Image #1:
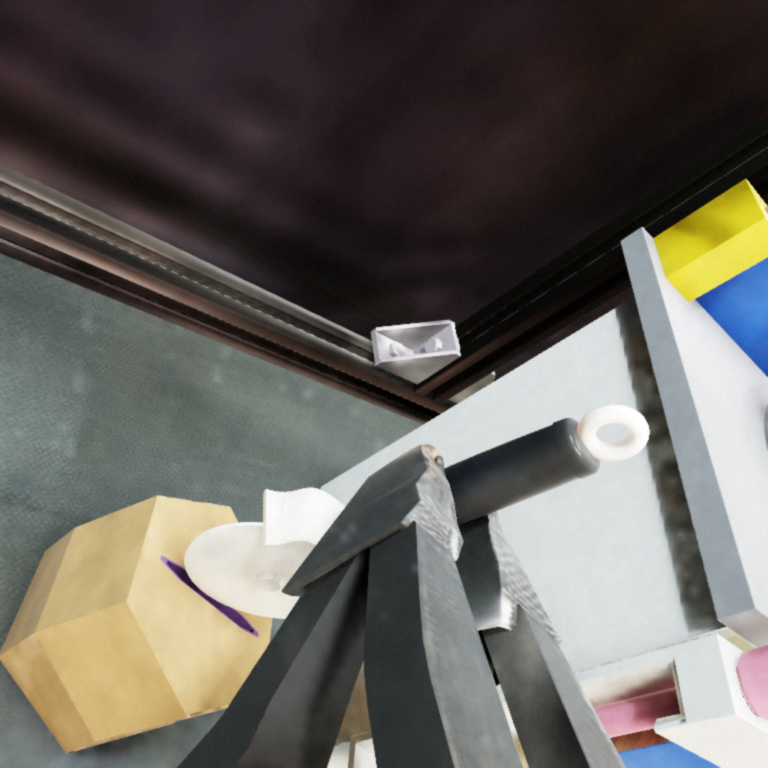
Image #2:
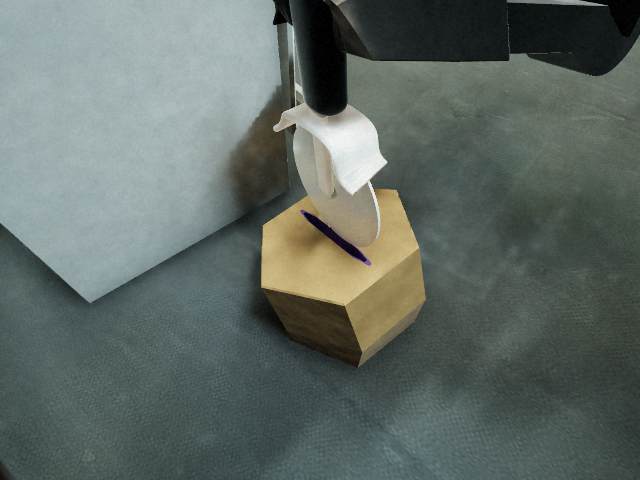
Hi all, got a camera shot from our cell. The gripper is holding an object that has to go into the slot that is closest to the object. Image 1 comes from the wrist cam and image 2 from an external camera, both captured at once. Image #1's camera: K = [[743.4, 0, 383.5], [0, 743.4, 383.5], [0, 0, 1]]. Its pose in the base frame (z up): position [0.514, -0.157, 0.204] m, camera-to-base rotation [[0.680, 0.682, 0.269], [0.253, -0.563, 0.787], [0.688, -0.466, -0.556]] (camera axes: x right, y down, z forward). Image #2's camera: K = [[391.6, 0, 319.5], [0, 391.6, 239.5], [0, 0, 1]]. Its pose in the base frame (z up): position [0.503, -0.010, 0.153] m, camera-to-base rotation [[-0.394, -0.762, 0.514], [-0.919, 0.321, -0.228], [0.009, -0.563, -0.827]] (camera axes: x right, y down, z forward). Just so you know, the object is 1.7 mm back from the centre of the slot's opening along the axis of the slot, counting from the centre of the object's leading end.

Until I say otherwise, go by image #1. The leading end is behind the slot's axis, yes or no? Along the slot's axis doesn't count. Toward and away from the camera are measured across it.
no
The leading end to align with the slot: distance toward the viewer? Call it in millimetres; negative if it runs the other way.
-2.2
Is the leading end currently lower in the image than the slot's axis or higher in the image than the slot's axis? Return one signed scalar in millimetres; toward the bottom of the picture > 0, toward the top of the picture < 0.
-0.5
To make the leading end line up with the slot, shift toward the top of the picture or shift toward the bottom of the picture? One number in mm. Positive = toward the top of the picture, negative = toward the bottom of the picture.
-0.5
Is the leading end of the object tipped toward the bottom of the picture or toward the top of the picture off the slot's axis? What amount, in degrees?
down, 2°
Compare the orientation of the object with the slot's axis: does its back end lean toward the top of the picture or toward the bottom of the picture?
up
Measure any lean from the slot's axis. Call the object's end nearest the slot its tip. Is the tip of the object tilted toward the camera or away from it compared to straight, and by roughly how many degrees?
Away from the camera, 11°
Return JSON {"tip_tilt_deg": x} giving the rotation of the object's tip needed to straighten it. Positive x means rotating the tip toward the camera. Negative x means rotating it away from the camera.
{"tip_tilt_deg": 11}
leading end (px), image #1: [212, 596]
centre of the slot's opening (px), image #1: [212, 598]
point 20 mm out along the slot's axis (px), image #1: [276, 577]
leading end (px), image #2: [336, 232]
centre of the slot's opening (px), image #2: [332, 234]
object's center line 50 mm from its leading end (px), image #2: [325, 101]
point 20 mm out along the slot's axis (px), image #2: [317, 191]
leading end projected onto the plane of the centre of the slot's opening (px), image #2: [338, 235]
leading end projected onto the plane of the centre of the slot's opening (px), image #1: [207, 598]
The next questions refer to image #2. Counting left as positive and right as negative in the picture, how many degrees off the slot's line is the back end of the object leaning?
-9°
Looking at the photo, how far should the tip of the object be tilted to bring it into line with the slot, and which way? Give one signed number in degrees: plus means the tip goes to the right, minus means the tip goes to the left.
9°
